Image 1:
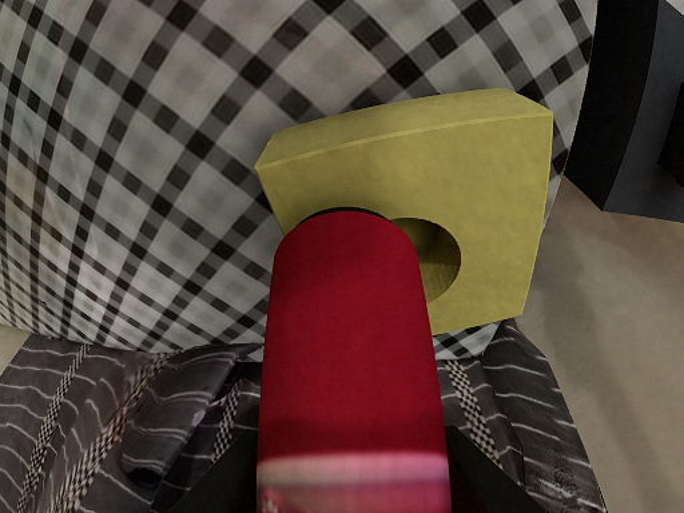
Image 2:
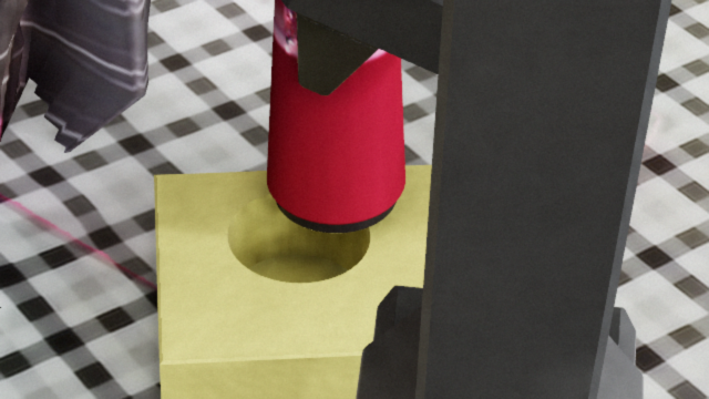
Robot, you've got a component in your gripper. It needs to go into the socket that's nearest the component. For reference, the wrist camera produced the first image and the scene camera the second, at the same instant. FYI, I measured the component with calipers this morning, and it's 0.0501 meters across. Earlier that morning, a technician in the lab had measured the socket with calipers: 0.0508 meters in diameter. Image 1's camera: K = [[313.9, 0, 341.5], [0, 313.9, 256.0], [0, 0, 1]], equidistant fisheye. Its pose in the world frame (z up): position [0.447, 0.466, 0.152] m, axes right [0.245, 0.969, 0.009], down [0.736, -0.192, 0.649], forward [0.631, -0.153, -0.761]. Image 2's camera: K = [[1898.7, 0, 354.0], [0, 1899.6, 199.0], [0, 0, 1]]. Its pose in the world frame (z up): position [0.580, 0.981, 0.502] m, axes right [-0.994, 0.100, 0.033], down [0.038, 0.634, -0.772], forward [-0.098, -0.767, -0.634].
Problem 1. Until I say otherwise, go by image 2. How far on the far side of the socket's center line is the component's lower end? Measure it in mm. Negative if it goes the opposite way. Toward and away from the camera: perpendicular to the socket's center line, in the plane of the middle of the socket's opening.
20

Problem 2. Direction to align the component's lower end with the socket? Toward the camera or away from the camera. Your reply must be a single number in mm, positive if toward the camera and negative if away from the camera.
20

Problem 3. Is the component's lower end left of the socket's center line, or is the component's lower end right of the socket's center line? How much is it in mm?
13 mm right

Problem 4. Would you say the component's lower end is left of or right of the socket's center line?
right
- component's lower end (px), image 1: [345, 257]
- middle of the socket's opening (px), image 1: [399, 271]
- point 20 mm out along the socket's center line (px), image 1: [407, 310]
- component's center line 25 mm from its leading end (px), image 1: [347, 311]
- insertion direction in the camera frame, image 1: [-0.01, -0.65, 0.76]
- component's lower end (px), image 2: [336, 195]
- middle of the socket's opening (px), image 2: [299, 235]
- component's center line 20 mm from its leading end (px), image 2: [336, 151]
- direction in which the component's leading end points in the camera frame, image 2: [-0.01, 0.77, 0.64]
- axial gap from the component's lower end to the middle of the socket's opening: 3 mm
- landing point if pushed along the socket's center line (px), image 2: [335, 200]
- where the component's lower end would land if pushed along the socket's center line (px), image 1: [345, 252]

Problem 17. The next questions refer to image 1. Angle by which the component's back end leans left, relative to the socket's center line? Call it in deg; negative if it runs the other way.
0
